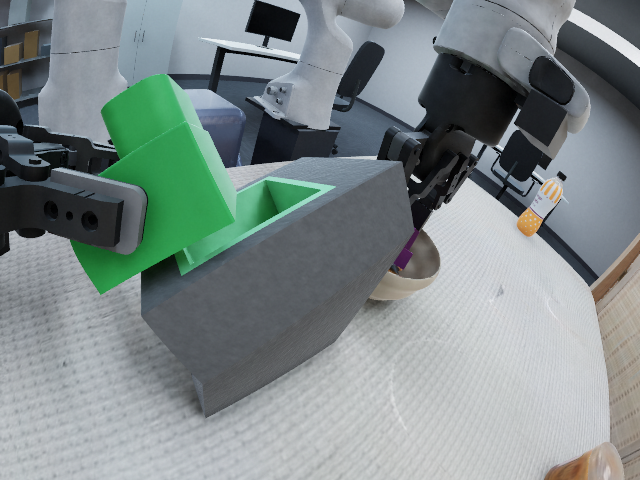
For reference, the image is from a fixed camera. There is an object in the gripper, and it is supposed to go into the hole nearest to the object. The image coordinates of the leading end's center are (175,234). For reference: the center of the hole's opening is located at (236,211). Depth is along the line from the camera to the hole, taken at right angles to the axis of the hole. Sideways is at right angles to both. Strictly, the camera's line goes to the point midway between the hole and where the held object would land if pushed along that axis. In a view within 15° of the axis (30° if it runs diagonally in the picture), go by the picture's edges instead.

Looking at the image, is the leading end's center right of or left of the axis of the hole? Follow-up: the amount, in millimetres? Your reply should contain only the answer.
31.1 mm left
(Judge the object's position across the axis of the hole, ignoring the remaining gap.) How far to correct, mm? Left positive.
-31.1 mm
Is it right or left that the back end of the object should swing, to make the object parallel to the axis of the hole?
right
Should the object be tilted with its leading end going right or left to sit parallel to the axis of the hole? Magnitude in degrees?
2 degrees left
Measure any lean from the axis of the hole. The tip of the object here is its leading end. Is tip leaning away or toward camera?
toward
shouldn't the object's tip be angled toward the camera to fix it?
no
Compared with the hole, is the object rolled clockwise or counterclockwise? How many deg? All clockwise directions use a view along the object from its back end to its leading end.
17 degrees clockwise
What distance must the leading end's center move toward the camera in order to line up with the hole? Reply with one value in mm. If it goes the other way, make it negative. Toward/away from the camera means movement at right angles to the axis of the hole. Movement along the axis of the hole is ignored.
-10.4
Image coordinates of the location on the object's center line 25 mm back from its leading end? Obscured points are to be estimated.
(149,185)
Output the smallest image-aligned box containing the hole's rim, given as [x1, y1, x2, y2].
[174, 179, 322, 265]
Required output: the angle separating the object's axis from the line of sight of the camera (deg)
81
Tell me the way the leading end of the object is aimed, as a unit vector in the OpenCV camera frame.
[0.36, 0.84, 0.41]
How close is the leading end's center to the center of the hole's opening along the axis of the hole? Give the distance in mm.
7.0 mm
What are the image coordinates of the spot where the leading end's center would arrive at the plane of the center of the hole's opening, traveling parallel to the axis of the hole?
(183,247)
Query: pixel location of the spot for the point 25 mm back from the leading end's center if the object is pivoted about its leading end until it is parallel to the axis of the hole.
(150,185)
